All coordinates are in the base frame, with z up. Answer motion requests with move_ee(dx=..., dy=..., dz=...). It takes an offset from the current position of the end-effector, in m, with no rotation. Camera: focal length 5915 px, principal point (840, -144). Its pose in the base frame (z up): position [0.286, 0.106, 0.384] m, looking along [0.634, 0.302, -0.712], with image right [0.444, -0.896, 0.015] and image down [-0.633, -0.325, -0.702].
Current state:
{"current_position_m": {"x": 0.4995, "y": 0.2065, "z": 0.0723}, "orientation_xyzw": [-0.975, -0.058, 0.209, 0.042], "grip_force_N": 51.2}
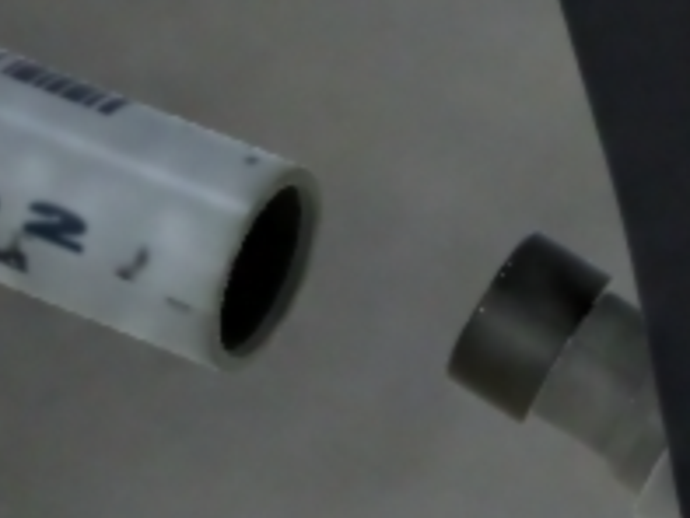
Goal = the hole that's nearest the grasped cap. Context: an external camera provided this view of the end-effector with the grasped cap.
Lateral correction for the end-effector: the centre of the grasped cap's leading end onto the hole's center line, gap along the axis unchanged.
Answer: move_ee(dx=-0.0041, dy=0.0000, dz=-0.0002)
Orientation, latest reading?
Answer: [-0.975, -0.058, 0.209, 0.042]
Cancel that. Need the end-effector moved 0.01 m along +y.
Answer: move_ee(dx=0.0000, dy=0.0100, dz=0.0000)
